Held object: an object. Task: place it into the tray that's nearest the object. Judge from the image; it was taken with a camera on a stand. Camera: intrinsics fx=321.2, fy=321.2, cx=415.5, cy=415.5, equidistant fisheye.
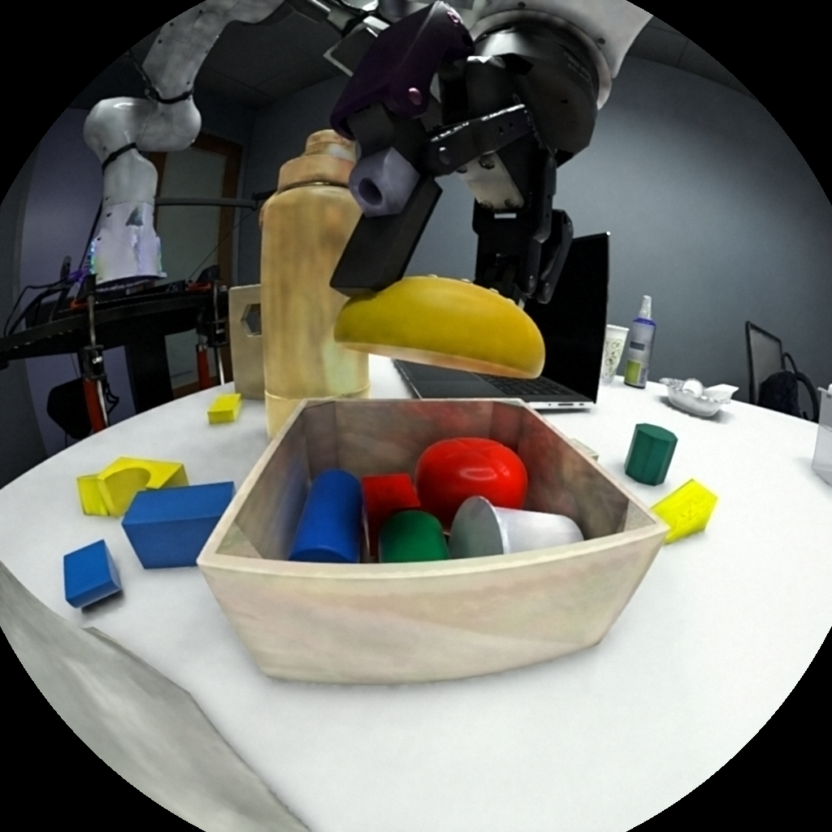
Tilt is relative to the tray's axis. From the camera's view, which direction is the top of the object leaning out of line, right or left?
Right
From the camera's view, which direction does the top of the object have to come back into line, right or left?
Left
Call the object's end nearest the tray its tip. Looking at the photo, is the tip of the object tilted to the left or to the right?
To the left.
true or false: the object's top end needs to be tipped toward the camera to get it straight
true
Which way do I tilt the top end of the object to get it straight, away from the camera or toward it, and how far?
Toward the camera, 14 degrees
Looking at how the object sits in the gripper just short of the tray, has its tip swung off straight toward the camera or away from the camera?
Its tip has swung 14° toward the camera.
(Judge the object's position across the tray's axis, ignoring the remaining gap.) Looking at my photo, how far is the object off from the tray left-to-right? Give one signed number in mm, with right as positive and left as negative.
-0.7 mm
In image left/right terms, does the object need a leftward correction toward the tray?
No
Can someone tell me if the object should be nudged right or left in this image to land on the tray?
It should be nudged right.
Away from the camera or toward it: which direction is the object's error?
Toward the camera.
